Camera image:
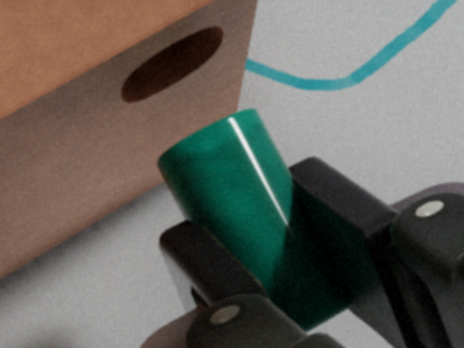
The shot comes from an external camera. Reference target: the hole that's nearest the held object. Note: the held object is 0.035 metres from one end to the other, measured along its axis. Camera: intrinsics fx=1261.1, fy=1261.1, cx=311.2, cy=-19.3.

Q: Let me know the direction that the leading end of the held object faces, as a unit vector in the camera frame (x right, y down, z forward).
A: [-0.48, -0.85, 0.22]
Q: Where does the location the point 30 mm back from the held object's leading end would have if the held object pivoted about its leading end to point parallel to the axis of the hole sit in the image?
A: (307, 292)
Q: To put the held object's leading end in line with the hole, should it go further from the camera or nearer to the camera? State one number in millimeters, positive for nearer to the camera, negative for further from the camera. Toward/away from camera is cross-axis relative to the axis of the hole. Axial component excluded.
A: 7
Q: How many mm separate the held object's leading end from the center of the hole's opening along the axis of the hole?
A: 11 mm
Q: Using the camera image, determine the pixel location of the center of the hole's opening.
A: (172, 65)
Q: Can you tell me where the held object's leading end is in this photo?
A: (206, 136)
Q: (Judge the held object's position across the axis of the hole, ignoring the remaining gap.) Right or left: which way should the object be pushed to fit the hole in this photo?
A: It should be pushed to the right.
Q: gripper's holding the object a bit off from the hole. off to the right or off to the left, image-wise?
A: to the left
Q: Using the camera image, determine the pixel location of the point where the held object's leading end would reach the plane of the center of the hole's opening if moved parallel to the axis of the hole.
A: (170, 81)
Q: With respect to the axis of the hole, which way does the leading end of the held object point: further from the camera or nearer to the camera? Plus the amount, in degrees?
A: Nearer, 4°
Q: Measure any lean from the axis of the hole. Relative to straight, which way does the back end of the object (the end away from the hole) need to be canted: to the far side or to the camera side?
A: Camera side
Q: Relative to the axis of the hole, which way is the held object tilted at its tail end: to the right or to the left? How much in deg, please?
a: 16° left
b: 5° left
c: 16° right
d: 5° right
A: b
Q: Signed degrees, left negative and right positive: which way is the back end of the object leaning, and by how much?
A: -5°
